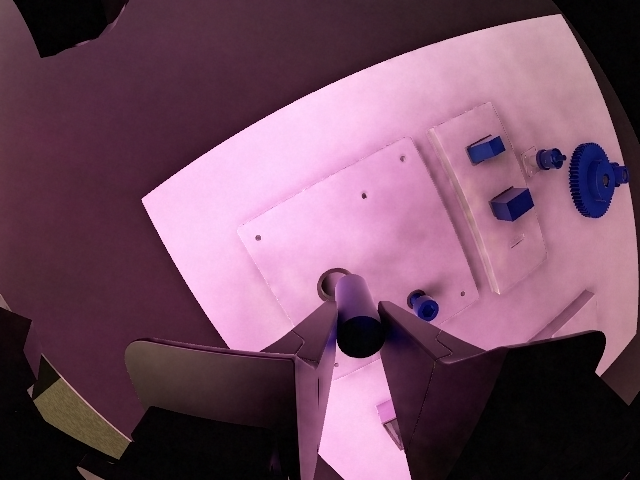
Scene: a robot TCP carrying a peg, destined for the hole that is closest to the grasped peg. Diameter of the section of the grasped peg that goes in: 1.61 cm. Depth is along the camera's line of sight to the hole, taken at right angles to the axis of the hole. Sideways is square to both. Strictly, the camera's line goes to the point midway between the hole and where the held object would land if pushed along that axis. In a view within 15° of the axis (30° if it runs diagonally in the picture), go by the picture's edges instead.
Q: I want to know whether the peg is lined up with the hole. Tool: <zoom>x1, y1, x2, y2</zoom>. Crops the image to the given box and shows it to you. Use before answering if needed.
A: <zoom>290, 230, 420, 360</zoom>
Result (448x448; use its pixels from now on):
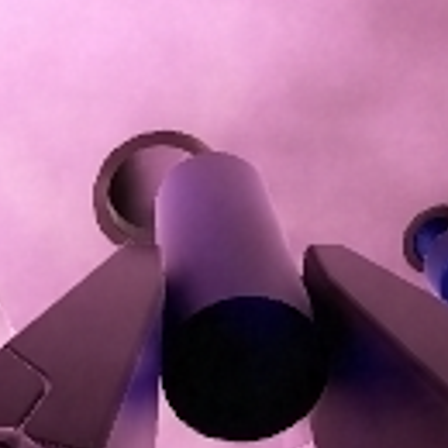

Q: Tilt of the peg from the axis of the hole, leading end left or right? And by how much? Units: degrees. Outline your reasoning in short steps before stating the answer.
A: Leading end at x=212, y=205
30 mm back along its center line: x=230, y=292
If it were straight, that would be at x=250, y=287
The difference has a component of 20.2 px left
At about 8.93 px/mm, that's 20.2 / 8.93 = 2.3 mm
Its rear end leans asin(2.3 / 30) = 4° that way, so its leading end points right
Final answer: right, 4°

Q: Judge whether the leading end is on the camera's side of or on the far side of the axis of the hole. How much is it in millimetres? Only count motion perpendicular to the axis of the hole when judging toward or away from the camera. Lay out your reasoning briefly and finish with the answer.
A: Leading end at x=212, y=205, hole at x=160, y=196
Gap along the axis ≈ 21.2 mm
Pushed straight in, it lands at x=193, y=164
Its miss has a component of 18.6 px towards the camera
Scale that way ≈ 5.88 px/mm
Offset = 18.6 / 5.88 = 3.2 mm
Final answer: camera's side, 3.2 mm

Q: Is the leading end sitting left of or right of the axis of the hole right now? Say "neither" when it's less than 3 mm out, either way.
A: right

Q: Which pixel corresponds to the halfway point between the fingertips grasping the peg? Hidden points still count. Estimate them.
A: x=217, y=289

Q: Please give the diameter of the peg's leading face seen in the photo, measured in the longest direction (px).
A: 114 px

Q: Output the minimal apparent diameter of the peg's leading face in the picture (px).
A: 107 px

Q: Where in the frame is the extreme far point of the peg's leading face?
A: x=231, y=254

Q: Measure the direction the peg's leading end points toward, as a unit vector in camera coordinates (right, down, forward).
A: [0.04, -0.16, 0.99]
